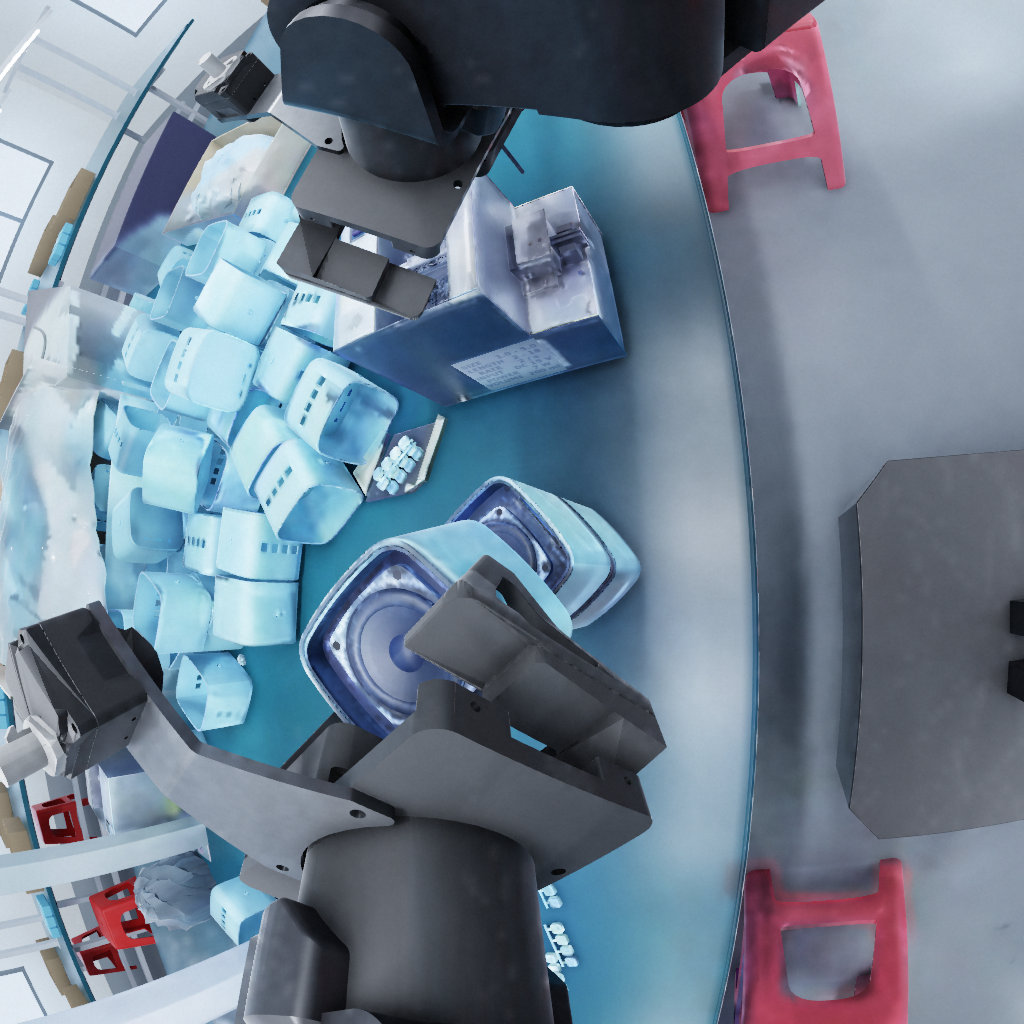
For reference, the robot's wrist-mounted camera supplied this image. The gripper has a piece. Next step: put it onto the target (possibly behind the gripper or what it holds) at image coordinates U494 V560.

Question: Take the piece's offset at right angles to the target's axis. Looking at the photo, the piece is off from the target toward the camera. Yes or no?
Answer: Yes
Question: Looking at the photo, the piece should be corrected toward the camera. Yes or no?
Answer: No
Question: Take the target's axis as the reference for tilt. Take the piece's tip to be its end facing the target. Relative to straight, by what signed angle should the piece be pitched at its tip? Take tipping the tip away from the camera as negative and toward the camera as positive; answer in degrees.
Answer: +9°
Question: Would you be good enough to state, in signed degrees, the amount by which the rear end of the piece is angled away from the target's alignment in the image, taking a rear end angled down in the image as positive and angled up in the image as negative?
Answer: +12°
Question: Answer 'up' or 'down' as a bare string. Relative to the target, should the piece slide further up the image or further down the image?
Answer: up
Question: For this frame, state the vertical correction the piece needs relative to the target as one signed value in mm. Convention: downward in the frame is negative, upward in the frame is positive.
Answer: +28.9 mm
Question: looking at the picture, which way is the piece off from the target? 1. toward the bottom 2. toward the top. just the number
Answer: 1
